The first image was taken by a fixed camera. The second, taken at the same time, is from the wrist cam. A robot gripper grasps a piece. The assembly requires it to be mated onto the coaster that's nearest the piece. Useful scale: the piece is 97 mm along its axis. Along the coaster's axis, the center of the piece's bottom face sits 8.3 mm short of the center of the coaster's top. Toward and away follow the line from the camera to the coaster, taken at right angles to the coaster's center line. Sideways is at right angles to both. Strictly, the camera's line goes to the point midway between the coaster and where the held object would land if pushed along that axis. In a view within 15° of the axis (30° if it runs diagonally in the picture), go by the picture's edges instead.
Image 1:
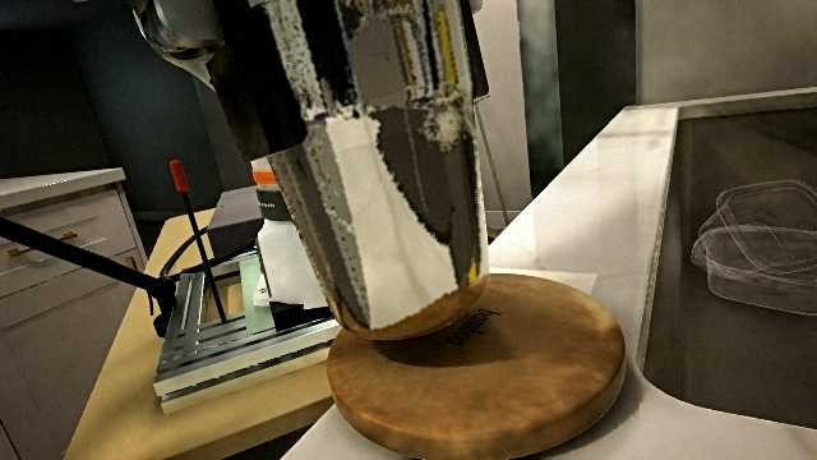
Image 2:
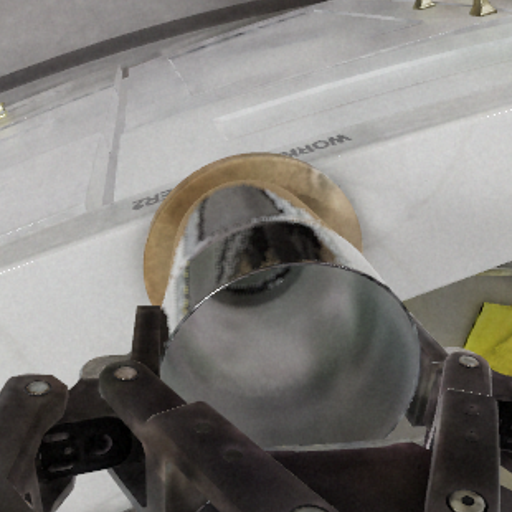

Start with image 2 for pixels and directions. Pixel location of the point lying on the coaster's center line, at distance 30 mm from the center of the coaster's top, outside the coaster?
[272, 303]
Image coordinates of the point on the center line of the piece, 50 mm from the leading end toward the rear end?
[264, 297]
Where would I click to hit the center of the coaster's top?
[257, 267]
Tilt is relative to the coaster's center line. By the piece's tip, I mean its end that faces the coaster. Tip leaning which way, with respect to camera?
Away from the camera.
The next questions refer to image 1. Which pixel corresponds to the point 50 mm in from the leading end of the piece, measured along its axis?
[377, 168]
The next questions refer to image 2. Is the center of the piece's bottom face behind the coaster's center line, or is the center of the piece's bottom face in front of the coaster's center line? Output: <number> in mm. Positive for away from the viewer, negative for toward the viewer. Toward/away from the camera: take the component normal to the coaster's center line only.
-17.9
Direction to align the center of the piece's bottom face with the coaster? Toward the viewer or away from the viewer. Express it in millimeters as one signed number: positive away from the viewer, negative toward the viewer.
17.9
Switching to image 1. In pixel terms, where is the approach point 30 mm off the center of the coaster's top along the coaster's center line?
[456, 248]
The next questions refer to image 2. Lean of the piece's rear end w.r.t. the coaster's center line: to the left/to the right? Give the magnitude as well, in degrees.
left, 1°
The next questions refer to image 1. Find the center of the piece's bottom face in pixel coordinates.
[415, 306]
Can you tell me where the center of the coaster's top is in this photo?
[467, 330]
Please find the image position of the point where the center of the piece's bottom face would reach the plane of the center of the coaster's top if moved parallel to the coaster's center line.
[418, 327]
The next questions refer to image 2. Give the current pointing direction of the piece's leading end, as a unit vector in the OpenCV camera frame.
[-0.01, -0.41, 0.91]
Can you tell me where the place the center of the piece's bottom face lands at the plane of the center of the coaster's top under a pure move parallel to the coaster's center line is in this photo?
[240, 234]
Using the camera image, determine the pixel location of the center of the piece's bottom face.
[244, 242]
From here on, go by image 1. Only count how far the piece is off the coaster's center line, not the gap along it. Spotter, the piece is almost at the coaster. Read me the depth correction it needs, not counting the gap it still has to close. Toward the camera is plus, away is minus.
+6.5 mm
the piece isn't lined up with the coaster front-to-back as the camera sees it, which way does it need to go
forward, toward the camera
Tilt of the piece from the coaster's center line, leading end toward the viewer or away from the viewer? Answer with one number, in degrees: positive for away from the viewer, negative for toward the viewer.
-1
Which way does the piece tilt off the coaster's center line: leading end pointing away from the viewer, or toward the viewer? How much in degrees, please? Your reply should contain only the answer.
toward, 1°
